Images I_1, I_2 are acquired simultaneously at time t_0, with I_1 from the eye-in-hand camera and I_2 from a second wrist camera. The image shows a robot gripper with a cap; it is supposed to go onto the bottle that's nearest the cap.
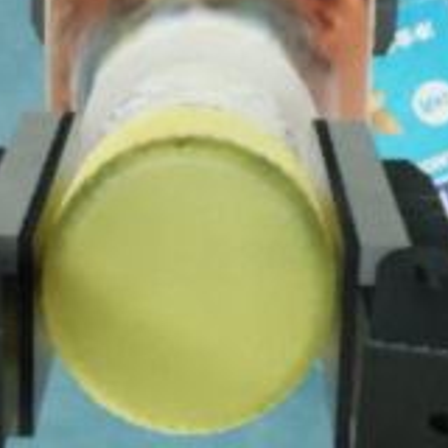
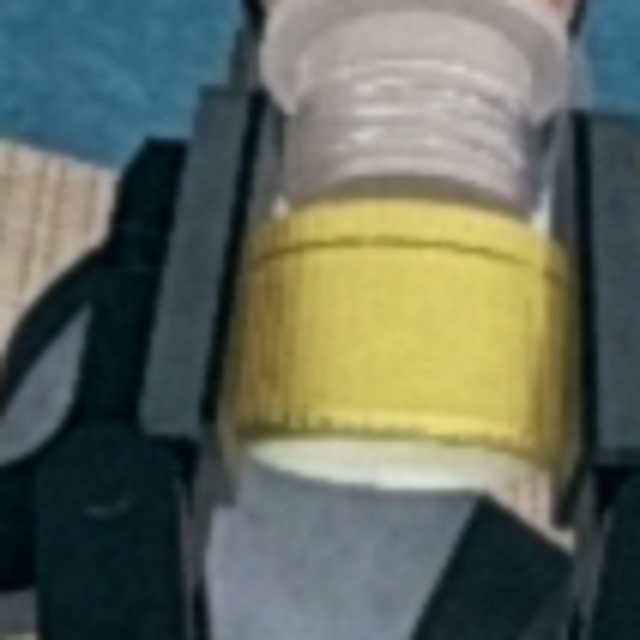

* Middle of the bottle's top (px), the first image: [194, 202]
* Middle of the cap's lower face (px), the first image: [191, 233]
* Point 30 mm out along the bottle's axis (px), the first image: [180, 318]
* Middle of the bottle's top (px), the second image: [409, 232]
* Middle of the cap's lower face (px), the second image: [410, 251]
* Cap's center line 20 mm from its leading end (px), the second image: [397, 450]
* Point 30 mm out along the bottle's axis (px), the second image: [400, 518]
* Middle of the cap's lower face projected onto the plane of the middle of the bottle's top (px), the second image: [411, 221]
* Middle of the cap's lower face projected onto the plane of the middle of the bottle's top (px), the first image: [192, 222]
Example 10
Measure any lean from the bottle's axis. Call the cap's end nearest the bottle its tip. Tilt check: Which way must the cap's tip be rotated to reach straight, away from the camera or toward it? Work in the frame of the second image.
The tip must be rotated 8° away from the camera.
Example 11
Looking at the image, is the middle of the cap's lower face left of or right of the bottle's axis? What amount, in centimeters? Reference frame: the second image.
0.0 cm
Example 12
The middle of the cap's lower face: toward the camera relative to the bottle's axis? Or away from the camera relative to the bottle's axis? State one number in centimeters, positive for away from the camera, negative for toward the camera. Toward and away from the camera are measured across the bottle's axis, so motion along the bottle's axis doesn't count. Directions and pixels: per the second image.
-0.3
